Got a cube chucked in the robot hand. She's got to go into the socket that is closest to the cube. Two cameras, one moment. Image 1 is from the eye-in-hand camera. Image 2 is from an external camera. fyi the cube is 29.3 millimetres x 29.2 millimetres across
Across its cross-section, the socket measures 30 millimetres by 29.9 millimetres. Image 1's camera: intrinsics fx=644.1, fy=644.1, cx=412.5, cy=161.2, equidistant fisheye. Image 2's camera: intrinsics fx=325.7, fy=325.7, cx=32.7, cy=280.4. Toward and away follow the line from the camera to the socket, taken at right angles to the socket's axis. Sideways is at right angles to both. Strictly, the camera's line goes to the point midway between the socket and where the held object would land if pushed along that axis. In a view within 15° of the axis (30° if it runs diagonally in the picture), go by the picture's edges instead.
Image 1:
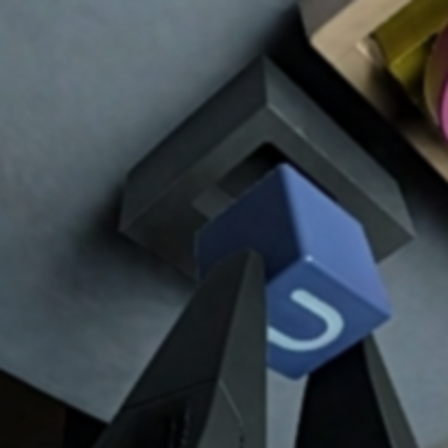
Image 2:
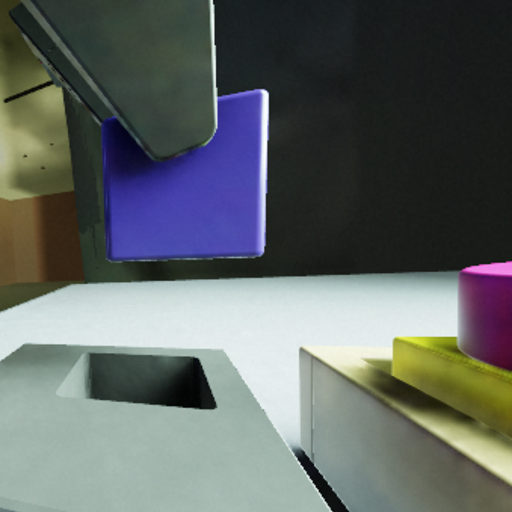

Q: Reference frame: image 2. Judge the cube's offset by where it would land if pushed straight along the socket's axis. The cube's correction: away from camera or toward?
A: Toward the camera.
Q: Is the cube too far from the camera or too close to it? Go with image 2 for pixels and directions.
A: Too far from the camera, by 8.8 mm.
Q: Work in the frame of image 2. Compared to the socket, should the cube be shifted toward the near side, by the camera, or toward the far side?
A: Toward the near side, 8.8 mm.
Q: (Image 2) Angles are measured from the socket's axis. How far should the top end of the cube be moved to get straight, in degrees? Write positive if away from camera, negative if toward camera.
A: +3°
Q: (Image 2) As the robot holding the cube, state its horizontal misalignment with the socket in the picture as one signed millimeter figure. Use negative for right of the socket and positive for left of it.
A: -10.3 mm
